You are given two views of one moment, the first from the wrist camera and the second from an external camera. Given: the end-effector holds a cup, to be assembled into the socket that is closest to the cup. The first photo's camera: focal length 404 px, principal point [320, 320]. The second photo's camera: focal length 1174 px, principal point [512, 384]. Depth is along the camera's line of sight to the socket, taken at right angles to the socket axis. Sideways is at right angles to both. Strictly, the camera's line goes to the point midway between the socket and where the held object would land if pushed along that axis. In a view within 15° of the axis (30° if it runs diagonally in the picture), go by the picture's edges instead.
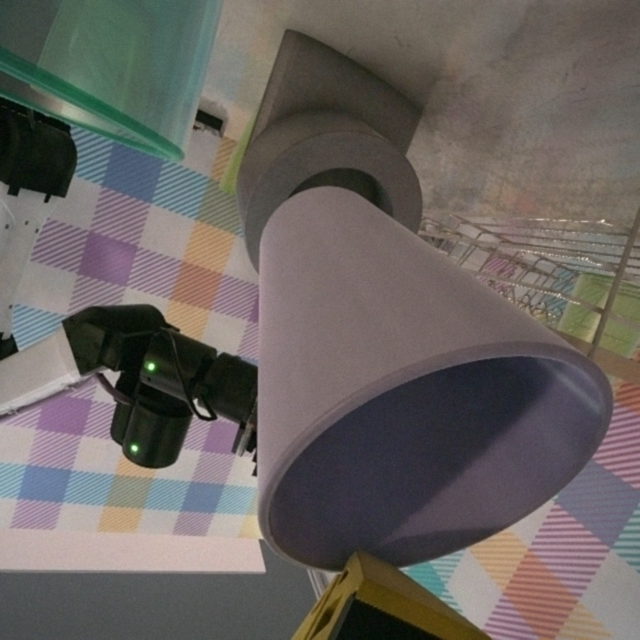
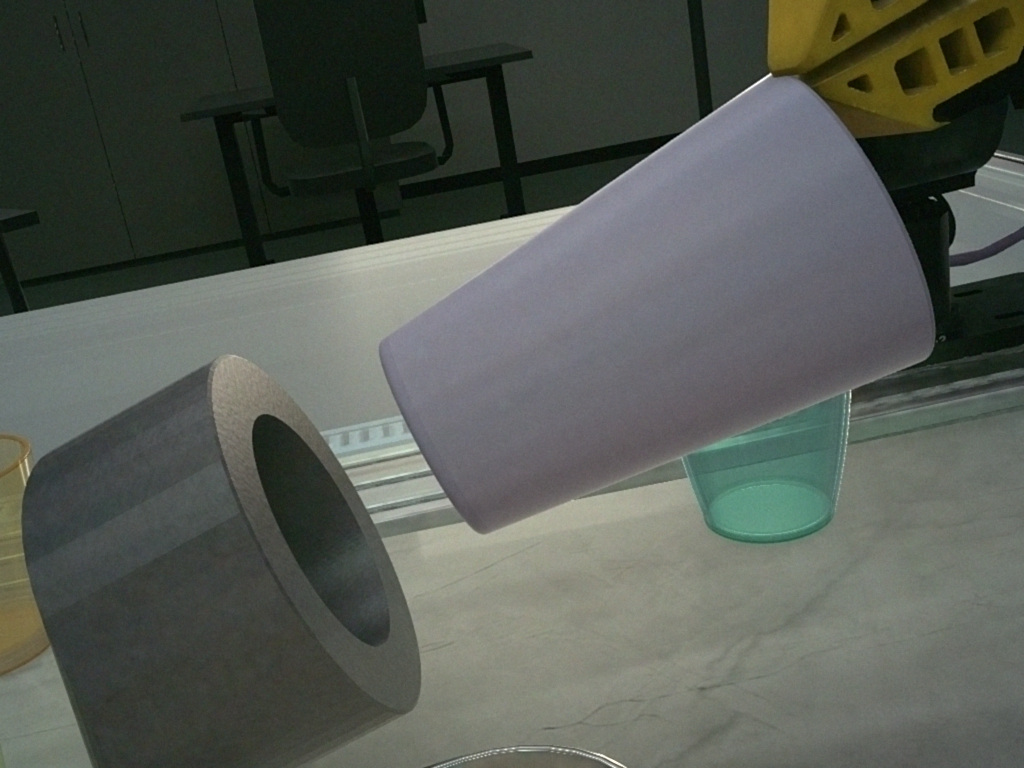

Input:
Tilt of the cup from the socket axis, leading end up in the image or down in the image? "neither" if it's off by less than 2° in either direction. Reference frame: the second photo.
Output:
neither

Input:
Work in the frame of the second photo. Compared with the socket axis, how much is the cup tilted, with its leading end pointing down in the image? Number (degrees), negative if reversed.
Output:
0

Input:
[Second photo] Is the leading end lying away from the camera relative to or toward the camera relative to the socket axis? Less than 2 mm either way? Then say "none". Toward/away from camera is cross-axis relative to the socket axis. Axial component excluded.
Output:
Away

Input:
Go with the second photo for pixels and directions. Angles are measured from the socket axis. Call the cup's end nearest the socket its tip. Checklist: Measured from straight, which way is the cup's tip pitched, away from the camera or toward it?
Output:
The tip is pitched 2° toward the camera.

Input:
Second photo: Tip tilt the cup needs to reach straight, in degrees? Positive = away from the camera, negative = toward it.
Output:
+2°
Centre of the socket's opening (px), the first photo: [336, 228]
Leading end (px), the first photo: [322, 247]
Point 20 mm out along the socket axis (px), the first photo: [346, 245]
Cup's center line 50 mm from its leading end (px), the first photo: [350, 304]
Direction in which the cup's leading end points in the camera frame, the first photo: [-0.22, -0.59, 0.78]
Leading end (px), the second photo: [430, 439]
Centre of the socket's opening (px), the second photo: [324, 528]
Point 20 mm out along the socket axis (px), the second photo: [389, 492]
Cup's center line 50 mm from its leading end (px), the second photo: [589, 354]
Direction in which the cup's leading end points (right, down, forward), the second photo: [-0.88, 0.47, 0.04]
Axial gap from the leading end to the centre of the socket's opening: 33.4 mm
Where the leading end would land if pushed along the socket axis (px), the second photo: [325, 495]
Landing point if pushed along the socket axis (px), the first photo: [307, 218]

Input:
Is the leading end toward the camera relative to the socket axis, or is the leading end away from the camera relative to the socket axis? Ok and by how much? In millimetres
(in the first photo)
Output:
Toward, 14.6 mm

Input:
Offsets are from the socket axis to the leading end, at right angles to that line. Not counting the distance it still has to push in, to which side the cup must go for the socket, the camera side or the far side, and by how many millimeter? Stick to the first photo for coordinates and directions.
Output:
To the far side, 14.6 mm.
